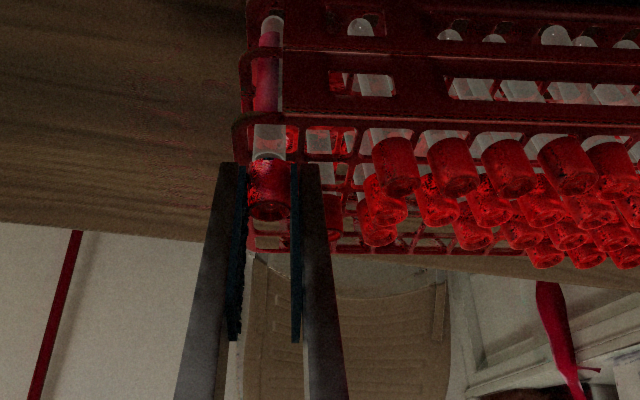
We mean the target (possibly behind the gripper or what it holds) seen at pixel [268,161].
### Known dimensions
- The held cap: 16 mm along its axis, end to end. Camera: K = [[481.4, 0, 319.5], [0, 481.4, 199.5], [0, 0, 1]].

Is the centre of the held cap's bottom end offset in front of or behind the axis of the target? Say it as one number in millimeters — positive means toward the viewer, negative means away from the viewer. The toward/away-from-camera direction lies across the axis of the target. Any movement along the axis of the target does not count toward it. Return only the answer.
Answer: 2
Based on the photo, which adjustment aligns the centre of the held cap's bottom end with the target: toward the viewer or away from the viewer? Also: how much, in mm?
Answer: Away, 2 mm
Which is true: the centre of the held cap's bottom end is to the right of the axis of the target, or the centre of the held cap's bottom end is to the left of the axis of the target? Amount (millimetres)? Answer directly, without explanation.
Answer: Right, 1 mm
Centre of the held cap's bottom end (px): (270, 169)
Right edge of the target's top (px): (285, 162)
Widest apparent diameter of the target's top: 33 px
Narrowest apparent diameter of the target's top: 20 px
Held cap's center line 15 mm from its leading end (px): (269, 208)
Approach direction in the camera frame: [-0.02, -0.85, 0.53]
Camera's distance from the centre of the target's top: 16.6 cm
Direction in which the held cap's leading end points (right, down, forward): [-0.04, -0.86, 0.51]
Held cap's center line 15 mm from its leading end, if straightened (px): (268, 208)
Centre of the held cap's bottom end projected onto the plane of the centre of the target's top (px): (270, 157)
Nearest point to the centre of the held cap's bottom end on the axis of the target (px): (268, 173)
